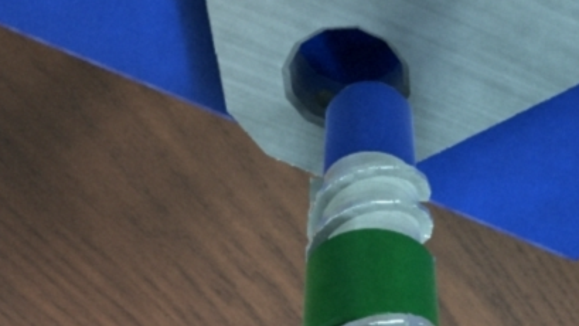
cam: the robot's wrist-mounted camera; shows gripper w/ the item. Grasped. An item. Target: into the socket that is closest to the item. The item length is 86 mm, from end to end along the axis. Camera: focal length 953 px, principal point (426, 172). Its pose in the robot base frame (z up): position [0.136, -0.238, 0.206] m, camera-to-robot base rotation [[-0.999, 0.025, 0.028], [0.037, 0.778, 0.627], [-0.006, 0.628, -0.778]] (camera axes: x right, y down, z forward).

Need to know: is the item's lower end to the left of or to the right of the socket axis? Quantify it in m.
0.0047 m right
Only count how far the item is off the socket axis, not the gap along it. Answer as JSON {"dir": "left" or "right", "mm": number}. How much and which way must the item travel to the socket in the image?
{"dir": "left", "mm": 4.7}
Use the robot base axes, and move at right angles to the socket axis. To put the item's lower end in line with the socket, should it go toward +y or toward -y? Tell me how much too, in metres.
0.0038 m -y
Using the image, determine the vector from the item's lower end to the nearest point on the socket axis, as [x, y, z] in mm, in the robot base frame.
[4.1, -3.8, 0.0]
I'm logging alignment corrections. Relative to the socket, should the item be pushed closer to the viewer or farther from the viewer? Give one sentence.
It should be pushed closer to the viewer.
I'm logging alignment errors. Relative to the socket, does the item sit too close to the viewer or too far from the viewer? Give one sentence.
It sits too far from the viewer.
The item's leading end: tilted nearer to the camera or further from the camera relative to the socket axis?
nearer
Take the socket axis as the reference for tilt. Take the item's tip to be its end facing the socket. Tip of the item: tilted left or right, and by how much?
Left by 4°
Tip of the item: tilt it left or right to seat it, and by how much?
Right by 4°
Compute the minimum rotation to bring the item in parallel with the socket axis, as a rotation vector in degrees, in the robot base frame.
[5, 3, 0]
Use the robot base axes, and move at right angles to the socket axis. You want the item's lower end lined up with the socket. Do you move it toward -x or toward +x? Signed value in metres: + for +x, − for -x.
0.0041
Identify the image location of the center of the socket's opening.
(346, 81)
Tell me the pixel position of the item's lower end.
(369, 107)
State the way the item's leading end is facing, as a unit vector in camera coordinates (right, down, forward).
[-0.05, -0.70, 0.72]
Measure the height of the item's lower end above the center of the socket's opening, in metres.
0.0028
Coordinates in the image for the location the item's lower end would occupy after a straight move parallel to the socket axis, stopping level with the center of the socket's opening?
(370, 98)
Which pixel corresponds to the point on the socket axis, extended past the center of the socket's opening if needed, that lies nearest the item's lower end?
(345, 90)
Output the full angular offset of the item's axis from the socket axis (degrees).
6
